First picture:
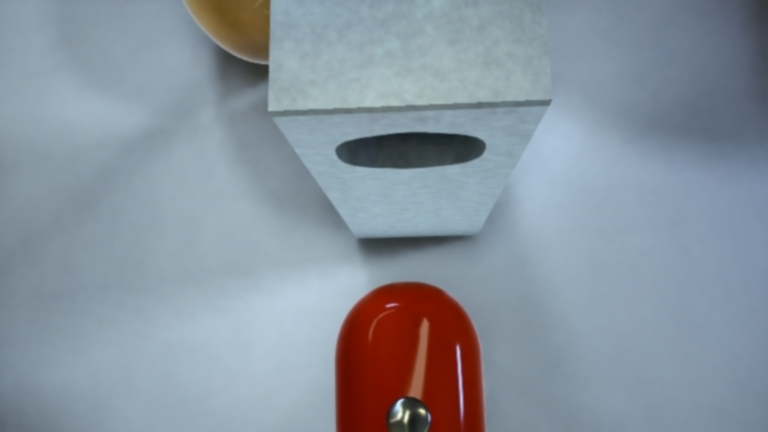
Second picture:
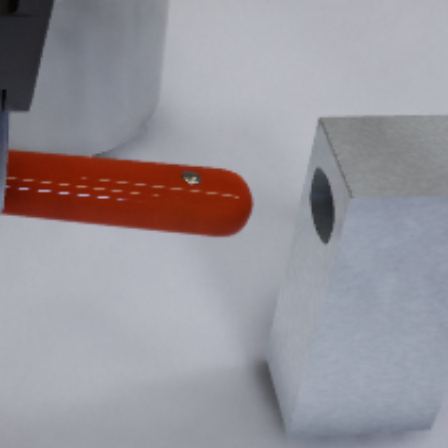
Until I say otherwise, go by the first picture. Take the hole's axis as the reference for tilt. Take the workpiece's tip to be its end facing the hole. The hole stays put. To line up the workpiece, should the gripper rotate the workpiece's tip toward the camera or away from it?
Rotate the tip 9° toward the camera.
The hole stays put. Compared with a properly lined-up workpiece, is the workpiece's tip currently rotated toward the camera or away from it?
The tip is rotated 9° away from the camera.
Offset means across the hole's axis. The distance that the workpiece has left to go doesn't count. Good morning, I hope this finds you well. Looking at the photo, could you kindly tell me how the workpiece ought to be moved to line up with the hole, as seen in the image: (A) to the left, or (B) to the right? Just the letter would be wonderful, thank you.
B
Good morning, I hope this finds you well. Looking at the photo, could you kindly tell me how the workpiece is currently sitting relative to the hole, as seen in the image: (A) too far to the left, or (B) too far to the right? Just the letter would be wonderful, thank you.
A
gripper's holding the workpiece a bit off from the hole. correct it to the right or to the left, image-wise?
to the right
